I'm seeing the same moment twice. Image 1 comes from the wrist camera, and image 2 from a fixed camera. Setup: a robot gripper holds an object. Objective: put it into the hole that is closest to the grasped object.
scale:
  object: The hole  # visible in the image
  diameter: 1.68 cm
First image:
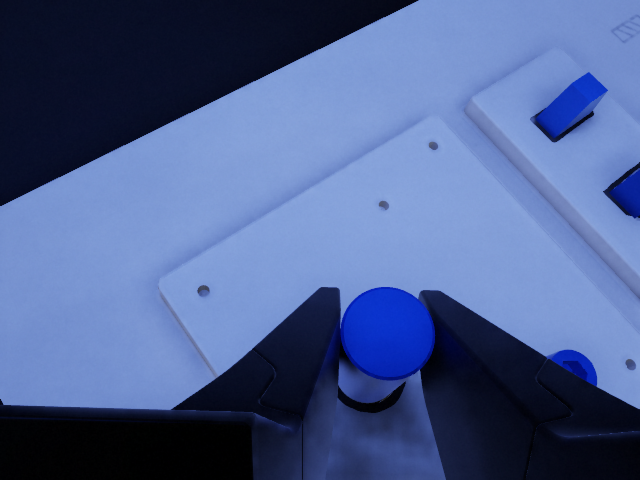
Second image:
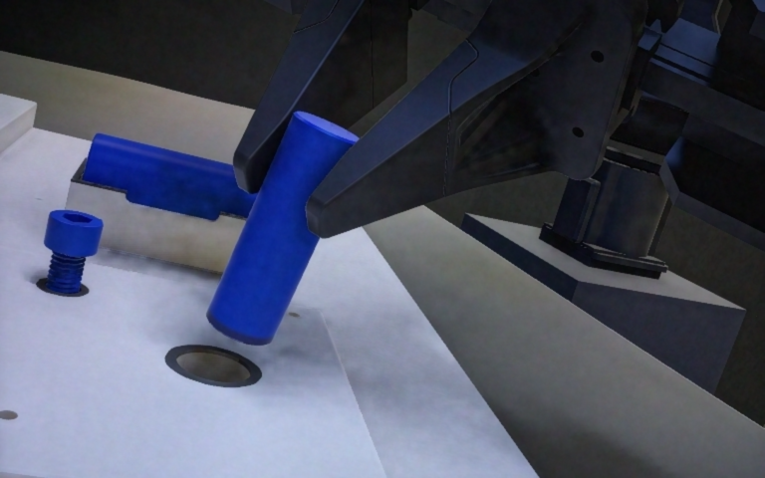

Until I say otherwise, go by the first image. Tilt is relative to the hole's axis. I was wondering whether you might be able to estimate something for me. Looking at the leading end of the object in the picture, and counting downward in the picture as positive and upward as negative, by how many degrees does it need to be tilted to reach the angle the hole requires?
+3°

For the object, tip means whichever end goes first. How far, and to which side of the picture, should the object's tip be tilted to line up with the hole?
9° to the left

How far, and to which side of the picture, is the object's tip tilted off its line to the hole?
9° to the right

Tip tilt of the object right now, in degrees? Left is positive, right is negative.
-9°

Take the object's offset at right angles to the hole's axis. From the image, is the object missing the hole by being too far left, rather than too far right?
Yes

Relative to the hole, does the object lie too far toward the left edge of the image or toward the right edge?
It lies too far toward the left edge.

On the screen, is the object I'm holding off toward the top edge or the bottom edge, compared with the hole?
bottom

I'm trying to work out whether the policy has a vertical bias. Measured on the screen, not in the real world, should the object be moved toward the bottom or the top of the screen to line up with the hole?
Top
